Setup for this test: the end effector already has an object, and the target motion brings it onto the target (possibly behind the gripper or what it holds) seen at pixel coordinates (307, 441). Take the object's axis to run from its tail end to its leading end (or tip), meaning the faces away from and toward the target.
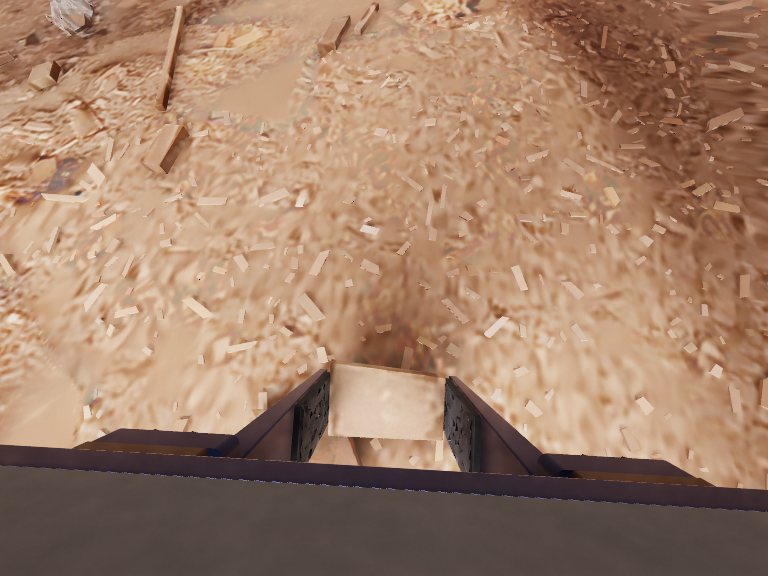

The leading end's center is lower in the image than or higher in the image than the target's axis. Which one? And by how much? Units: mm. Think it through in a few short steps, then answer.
Leading end at (386, 396), target at (307, 441)
Gap along the axis ≈ 5.9 mm
Pushed straight on, it lands at (387, 396)
Its miss has a component of 45.1 px toward the top of the picture
Scale that way ≈ 2.17 px/mm
Offset = 45.1 / 2.17 = 20.8 mm
Answer: 20.8 mm higher
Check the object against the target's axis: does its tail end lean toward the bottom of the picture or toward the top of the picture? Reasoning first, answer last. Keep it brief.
Leading end at (386, 396)
10 mm back along its center line: (386, 402)
If it were straight, that would be at (386, 395)
The difference has a component of 7.2 px toward the bottom of the picture
At about 2.29 px/mm, that's 7.2 / 2.29 = 3.1 mm
Its tail end leans asin(3.1 / 10) = 18° that way, so its leading end points toward the top of the picture
Answer: Down
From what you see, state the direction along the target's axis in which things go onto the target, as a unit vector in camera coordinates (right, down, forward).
[0.02, 0.38, 0.93]
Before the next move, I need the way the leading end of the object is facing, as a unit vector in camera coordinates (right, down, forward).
[0.02, 0.07, 1.00]
